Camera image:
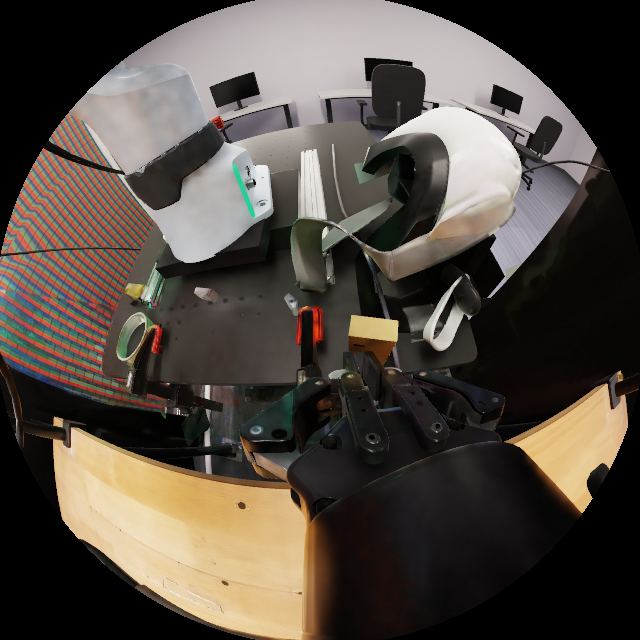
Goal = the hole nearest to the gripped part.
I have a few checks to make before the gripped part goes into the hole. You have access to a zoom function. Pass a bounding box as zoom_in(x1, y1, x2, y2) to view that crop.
zoom_in(310, 300, 410, 400)
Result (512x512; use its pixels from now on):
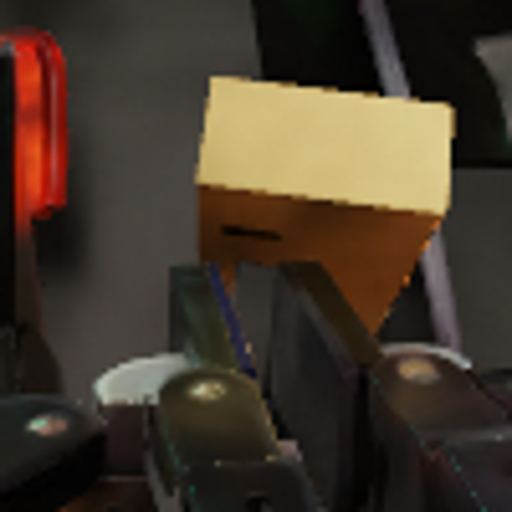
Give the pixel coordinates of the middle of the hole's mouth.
x=251, y=233
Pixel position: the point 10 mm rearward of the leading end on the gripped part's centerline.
x=250, y=327
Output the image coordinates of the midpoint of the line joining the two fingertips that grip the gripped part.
x=243, y=325
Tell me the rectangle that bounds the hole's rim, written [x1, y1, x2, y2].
[221, 226, 282, 240]
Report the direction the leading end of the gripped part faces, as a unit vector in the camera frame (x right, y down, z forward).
[0.20, -0.96, 0.18]
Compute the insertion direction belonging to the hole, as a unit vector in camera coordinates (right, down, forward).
[0.19, -0.89, 0.41]
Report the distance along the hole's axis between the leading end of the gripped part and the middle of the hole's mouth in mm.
4 mm
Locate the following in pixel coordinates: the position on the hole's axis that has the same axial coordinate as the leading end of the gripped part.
x=248, y=258
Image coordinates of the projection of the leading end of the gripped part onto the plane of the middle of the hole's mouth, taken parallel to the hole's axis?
x=265, y=238
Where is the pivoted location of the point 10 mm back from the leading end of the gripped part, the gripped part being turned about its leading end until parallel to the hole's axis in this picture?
x=253, y=325
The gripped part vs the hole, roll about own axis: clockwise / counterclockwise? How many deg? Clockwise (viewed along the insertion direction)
Hard to tell from this view: probably between 37.0° clockwise and 10.0° counterclockwise. I'd look again from closer, or from another side.
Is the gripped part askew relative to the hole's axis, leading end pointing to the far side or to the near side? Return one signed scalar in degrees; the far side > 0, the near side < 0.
-13.2
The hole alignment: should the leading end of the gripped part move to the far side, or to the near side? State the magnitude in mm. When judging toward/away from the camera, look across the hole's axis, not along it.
Unclear from this view: probably between 11 mm to the near side and 0 mm. A closer look or another angle would help.
